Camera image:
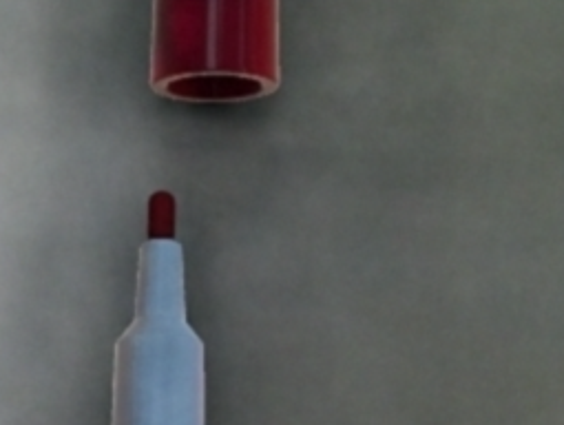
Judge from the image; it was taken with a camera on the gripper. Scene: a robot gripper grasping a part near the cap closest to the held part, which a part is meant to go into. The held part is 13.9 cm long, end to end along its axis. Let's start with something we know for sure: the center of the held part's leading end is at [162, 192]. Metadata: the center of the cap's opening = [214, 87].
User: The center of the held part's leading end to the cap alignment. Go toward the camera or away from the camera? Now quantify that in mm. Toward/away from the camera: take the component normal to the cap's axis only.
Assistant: Away, 6 mm
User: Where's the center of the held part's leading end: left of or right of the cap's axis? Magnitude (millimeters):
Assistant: Left, 6 mm
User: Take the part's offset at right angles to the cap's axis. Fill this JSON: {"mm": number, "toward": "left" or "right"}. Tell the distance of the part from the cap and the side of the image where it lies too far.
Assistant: {"mm": 6, "toward": "left"}
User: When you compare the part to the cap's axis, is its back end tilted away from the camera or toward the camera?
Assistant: Toward
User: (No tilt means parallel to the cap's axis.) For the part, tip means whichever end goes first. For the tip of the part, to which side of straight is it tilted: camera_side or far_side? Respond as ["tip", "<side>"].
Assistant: ["tip", "far_side"]
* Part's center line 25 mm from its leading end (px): [158, 384]
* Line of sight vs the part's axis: 69 deg
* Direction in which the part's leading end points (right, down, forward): [0.02, -0.99, 0.14]
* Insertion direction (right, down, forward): [0.01, -1.00, -0.07]
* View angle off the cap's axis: 76 deg
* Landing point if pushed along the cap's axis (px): [163, 75]
